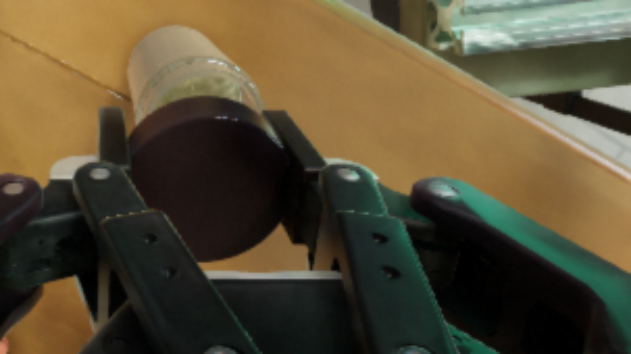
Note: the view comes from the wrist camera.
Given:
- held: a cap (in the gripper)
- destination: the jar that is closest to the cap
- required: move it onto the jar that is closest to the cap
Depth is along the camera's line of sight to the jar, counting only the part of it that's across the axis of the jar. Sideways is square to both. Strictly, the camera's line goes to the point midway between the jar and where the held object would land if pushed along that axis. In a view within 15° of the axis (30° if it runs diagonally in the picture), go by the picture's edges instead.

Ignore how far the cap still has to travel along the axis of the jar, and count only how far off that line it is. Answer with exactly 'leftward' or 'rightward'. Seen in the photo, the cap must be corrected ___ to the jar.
rightward

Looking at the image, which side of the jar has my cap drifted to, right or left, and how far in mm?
Left, 6.5 mm

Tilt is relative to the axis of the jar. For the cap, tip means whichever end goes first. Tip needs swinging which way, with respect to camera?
Away from the camera.

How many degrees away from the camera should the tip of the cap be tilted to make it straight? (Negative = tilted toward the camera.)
10°

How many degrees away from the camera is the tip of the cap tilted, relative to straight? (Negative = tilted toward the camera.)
-10°

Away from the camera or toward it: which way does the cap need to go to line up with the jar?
toward

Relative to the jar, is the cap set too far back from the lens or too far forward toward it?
Too far back from the lens, 1.4 mm.
